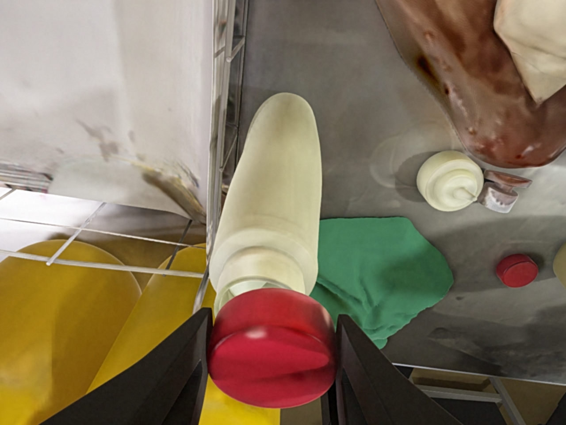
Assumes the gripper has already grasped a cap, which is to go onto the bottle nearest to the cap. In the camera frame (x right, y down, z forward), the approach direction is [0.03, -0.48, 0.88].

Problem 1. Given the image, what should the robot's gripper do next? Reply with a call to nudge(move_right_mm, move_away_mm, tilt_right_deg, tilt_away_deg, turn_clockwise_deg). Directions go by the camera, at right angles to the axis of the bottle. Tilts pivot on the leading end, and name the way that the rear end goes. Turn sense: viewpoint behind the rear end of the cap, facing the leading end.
nudge(-6.0, 6.4, 0, -1, 0)
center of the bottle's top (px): [258, 312]
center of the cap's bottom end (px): [274, 333]
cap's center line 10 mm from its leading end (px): [272, 360]
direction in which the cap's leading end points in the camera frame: [0.03, -0.50, 0.87]
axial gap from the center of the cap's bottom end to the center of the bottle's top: 15 mm
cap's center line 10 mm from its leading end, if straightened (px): [272, 360]
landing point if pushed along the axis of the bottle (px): [276, 300]
